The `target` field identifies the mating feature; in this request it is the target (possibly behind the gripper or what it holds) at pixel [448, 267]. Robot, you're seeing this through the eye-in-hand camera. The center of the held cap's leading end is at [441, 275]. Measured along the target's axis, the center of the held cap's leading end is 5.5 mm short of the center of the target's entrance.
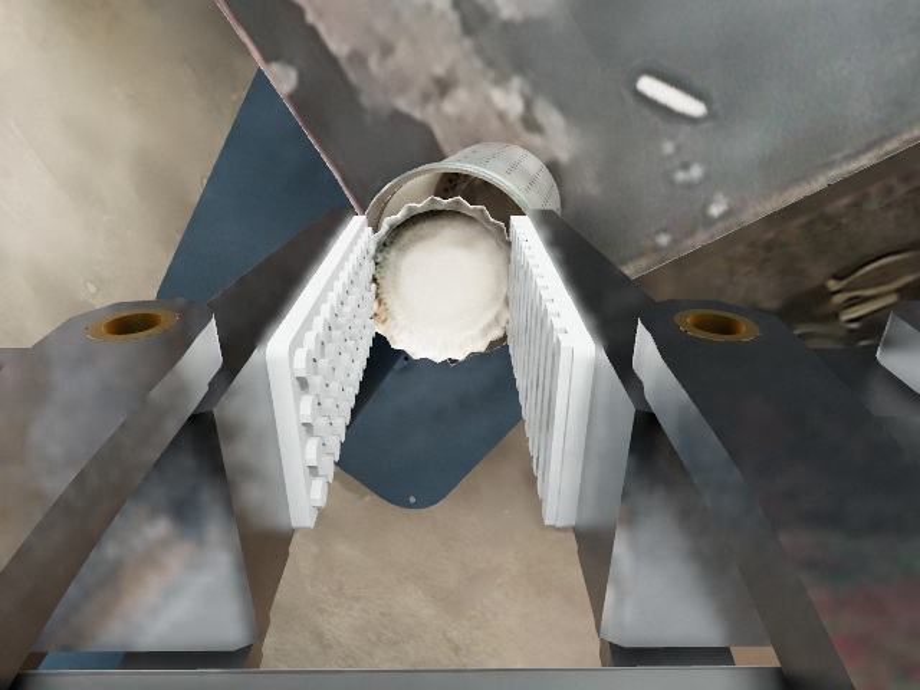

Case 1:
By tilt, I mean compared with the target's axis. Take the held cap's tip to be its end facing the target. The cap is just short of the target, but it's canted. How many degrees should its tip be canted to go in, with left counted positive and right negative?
-14°

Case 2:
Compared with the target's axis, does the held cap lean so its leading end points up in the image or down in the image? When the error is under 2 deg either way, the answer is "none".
down

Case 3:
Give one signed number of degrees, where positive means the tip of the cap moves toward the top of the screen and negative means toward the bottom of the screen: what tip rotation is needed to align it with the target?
4
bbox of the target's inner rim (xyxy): [358, 168, 544, 354]
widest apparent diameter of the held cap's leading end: 139 px
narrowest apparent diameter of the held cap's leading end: 136 px
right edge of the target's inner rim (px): [545, 274]
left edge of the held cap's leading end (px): [371, 274]
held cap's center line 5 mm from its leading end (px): [441, 282]
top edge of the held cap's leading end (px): [440, 204]
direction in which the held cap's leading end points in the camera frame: [-0.01, -0.35, 0.94]
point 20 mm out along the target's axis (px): [419, 303]
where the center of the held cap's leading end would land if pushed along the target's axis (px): [448, 267]
